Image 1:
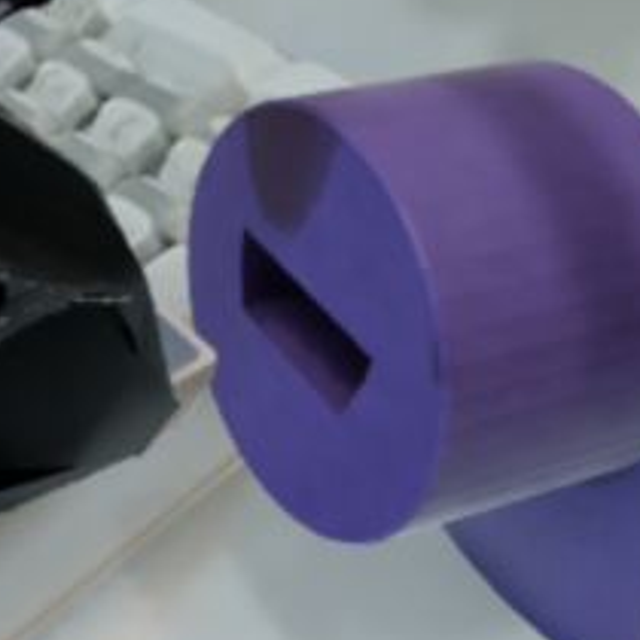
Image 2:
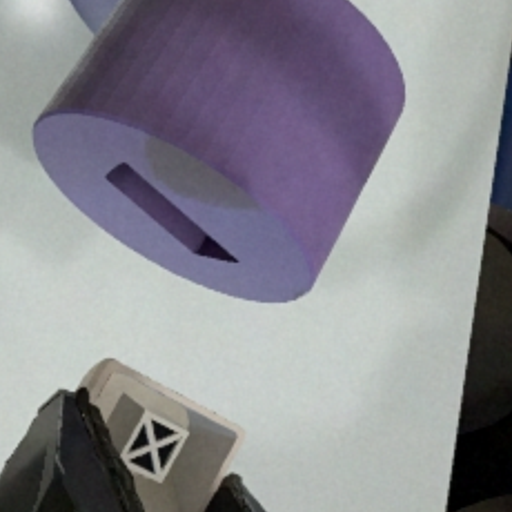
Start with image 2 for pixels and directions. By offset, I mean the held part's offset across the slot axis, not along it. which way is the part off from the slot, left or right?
right
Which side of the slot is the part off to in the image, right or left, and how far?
Right, 12.0 mm
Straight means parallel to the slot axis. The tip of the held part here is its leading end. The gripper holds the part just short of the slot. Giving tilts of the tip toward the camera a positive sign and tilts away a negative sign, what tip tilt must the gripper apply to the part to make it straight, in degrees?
-14.1°
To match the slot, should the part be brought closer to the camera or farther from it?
Farther
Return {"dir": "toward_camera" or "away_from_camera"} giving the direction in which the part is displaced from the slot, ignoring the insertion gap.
{"dir": "toward_camera"}
